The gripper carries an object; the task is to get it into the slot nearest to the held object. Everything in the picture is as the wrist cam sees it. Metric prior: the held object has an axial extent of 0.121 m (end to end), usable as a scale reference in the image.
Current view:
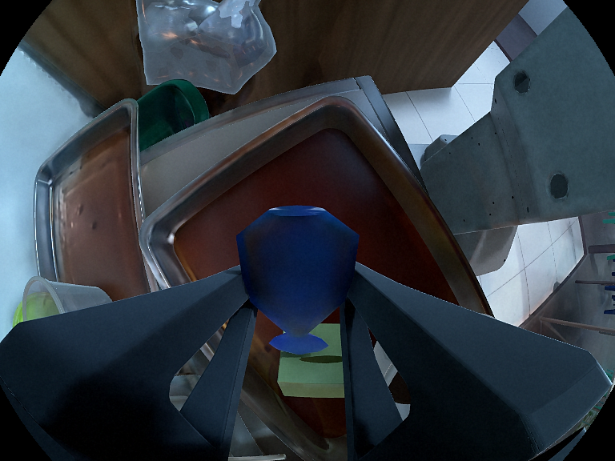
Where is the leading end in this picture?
(298, 352)

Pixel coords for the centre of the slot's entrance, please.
(326, 359)

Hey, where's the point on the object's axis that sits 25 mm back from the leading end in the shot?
(298, 343)

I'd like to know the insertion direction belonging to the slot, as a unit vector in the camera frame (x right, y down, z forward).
[0.00, 0.77, 0.64]

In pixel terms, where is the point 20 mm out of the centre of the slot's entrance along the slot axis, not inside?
(328, 348)

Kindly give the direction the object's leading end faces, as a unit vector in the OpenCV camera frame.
[-0.03, 0.66, 0.76]

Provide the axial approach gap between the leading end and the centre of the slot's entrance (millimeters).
5.2 mm

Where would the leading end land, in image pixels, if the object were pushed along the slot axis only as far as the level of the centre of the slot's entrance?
(299, 354)

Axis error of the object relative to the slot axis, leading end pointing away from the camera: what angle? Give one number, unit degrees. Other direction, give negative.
9

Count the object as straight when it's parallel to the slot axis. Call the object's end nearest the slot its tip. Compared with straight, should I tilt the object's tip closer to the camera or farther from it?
Closer to the camera.

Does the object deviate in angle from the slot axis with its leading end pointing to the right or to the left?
Left

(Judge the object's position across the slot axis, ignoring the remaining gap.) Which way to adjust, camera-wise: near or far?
Near.

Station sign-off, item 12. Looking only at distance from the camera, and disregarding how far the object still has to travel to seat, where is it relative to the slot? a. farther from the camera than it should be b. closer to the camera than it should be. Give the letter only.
a

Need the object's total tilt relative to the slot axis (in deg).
9°
